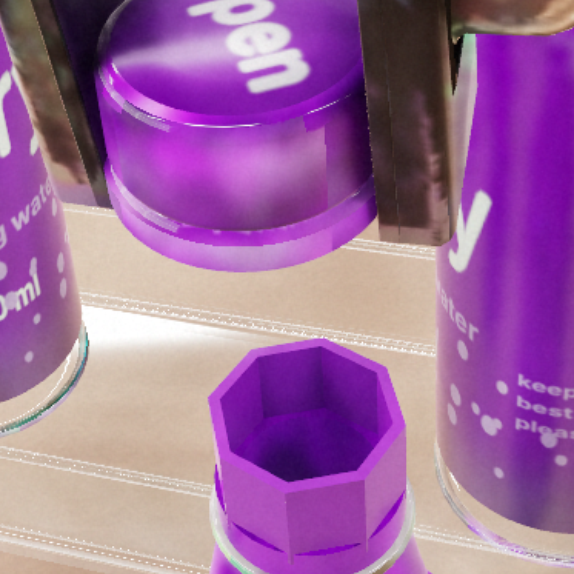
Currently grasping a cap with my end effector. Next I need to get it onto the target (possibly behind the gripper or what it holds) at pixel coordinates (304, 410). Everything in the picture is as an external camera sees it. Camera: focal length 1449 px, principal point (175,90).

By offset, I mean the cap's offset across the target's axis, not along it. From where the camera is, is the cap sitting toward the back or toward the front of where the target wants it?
front

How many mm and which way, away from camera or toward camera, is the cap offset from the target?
2.8 mm toward the camera.

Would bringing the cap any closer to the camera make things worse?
Yes

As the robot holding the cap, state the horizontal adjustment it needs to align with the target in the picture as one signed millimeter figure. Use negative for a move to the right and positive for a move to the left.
-3.9 mm

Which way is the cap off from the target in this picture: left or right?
left

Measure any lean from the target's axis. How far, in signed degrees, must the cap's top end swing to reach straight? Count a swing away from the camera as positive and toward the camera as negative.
+2°

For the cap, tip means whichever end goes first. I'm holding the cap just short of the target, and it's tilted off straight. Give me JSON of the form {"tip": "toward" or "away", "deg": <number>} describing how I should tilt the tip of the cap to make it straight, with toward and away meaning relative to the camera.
{"tip": "toward", "deg": 2}

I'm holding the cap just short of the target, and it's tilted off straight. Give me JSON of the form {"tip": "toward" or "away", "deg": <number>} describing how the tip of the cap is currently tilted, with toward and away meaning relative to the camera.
{"tip": "away", "deg": 2}
